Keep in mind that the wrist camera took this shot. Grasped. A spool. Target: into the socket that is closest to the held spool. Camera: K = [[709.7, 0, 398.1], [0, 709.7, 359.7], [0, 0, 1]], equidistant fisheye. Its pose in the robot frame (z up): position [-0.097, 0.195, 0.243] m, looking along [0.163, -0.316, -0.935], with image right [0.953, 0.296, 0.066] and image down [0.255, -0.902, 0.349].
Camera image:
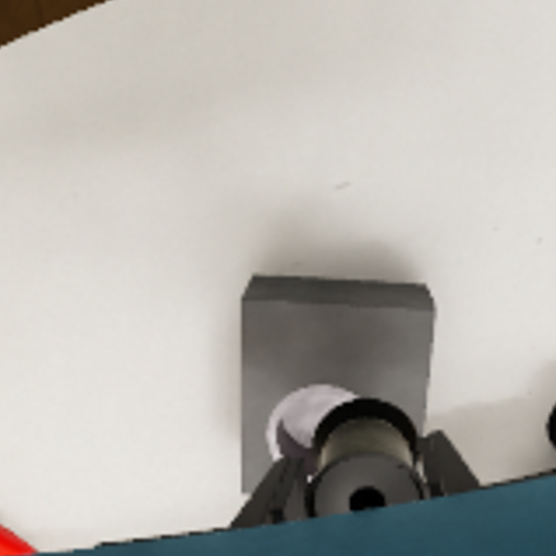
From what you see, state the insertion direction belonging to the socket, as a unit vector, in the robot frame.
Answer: [0.00, 0.00, -1.00]
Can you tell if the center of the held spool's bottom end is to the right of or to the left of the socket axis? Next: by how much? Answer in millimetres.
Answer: 13 mm right
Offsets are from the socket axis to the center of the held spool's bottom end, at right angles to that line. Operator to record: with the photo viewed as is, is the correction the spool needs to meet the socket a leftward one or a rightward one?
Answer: Leftward
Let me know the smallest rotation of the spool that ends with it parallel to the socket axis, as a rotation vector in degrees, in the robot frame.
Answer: [1, 1, 0]
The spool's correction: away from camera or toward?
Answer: Away from the camera.
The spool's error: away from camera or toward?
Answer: Toward the camera.
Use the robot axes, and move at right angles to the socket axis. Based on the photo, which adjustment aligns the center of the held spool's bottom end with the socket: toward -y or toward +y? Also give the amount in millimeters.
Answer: 16 mm -y
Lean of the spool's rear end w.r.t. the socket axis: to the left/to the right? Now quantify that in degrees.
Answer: 1 degree left
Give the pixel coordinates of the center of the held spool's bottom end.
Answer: (365, 447)
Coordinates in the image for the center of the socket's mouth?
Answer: (322, 436)
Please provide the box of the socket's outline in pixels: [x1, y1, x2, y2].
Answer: [275, 393, 369, 477]
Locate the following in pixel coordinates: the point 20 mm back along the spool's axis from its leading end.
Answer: (366, 481)
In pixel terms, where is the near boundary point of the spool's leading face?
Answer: (367, 397)
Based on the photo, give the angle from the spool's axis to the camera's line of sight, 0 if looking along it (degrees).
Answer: 26
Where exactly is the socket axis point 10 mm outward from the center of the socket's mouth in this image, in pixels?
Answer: (321, 450)
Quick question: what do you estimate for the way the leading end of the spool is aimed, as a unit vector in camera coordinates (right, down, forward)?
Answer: [-0.05, -0.33, 0.94]
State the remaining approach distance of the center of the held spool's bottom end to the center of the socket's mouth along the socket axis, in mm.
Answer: Can't tell exactly at this size: roughly 25 to 50 mm. A closer look would settle it.
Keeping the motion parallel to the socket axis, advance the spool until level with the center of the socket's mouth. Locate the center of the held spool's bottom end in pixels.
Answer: (363, 403)
